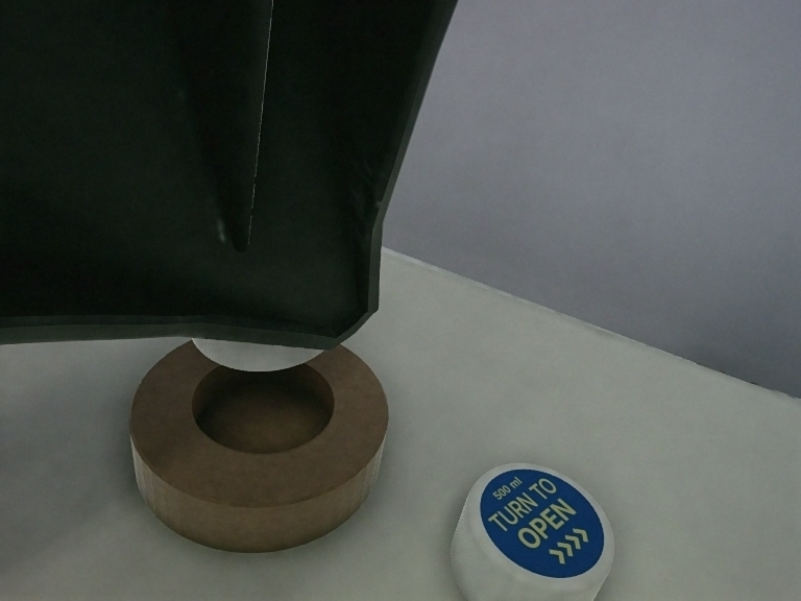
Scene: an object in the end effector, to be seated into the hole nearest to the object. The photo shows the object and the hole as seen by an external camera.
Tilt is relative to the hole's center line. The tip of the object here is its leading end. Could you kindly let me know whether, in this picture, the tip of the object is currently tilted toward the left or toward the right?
The tip is tilted toward the right.
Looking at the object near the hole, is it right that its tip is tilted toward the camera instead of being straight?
No
